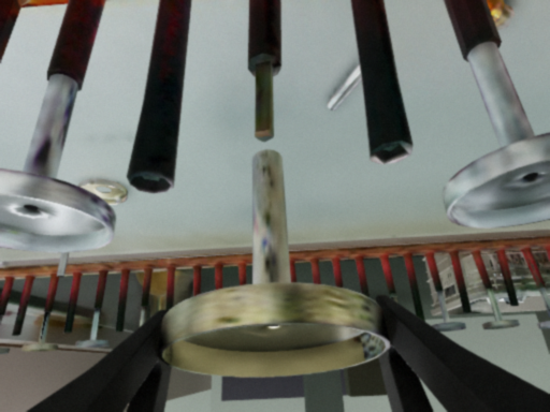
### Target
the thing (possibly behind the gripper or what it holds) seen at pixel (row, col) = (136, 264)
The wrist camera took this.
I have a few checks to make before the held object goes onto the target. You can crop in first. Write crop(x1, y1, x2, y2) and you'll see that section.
crop(190, 110, 310, 230)
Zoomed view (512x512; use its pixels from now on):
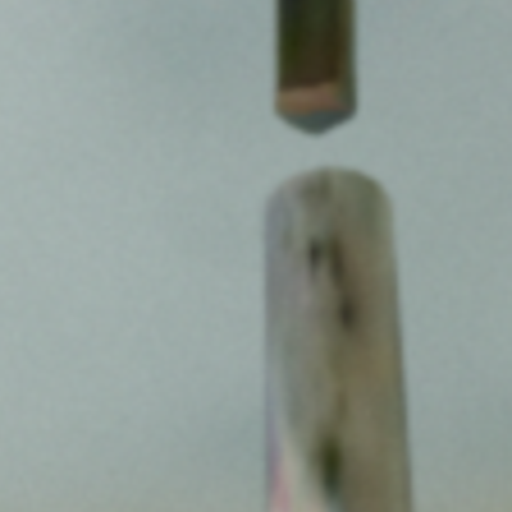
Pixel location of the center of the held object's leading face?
[328, 213]
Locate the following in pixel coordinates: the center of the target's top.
[316, 112]
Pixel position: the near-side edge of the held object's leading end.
[327, 167]
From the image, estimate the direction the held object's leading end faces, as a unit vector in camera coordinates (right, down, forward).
[-0.04, -0.82, 0.57]
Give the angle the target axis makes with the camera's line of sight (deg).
54.2°
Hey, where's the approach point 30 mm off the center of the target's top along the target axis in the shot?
[326, 385]
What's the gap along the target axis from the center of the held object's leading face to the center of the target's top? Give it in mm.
11.9 mm
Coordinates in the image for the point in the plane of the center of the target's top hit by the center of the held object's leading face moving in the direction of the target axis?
[324, 110]
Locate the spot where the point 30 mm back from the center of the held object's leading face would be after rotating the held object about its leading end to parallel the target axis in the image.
[340, 506]
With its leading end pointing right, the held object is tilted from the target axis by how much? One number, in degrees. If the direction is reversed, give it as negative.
+0.2
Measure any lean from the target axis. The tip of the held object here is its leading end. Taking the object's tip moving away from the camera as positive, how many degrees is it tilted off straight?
10.3°
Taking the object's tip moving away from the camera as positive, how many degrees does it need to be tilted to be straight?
-10.3°
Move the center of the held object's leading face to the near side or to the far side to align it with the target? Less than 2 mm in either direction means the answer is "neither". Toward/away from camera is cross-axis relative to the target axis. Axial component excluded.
neither
